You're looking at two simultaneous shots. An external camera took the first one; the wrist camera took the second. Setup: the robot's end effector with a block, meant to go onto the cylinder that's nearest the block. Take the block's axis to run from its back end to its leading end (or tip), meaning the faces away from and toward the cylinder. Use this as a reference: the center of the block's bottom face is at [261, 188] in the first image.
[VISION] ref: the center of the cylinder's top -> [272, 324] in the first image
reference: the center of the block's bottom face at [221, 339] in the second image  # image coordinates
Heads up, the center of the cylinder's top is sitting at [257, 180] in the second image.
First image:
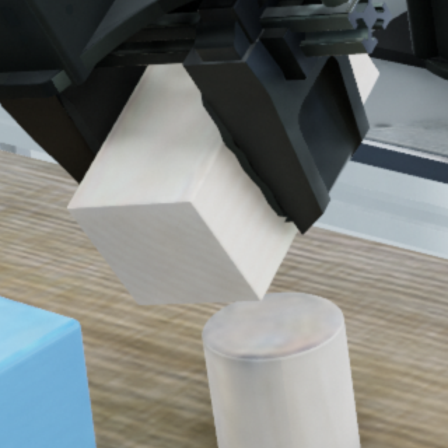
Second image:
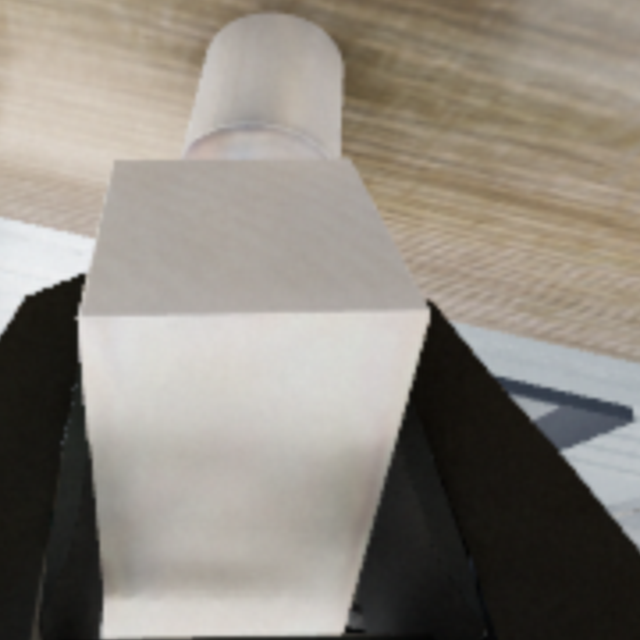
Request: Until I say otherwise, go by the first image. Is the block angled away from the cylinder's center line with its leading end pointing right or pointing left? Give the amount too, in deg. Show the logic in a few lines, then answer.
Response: Leading end at [261, 188]
20 mm back along its center line: [214, 118]
If it were straight, that would be at [248, 96]
The difference has a component of 36.3 px left
At about 5.14 px/mm, that's 36.3 / 5.14 = 7.1 mm
Its back end leans asin(7.1 / 20) = 21° that way, so its leading end points right
Answer: 21° right

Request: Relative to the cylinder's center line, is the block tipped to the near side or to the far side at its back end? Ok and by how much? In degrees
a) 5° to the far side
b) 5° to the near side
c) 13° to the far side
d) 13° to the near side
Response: d

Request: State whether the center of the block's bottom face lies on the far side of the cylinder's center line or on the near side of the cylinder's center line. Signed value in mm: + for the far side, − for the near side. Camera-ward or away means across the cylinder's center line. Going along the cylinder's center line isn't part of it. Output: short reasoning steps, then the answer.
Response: The first image: leading end at [261, 188], cylinder at [272, 324]
The second image: leading end at [221, 339], cylinder at [257, 180]
Let g be the gap along the axis, d the offset away from the first image's camera, and s the offset to the right in the first image
s ≈ 1.4 mm
In the first image it looks 26.8 mm out along the axis: 0.89 g + 0.46 d = 26.8
In the second image it looks -2.0 mm across the axis (right is positive): 0.57 d - 0.82 s = -2.0
Solving: g = 30.9 mm, d = -1.5 mm
Answer: -1.5

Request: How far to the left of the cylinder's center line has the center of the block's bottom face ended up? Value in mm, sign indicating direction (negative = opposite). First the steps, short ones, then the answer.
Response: Leading end at [261, 188], cylinder at [272, 324]
Gap along the axis ≈ 30.8 mm
Pushed straight on, it lands at [279, 326]
Its miss has a component of 7.0 px right
Scale that way ≈ 4.97 px/mm
Offset = 7.0 / 4.97 = 1.4 mm
Answer: -1.4
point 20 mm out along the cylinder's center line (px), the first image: [260, 235]
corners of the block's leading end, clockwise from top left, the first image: [261, 80], [381, 73], [260, 305], [138, 306]
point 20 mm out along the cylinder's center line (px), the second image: [243, 278]
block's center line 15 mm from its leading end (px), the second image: [227, 425]
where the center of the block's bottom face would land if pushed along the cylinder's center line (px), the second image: [246, 178]
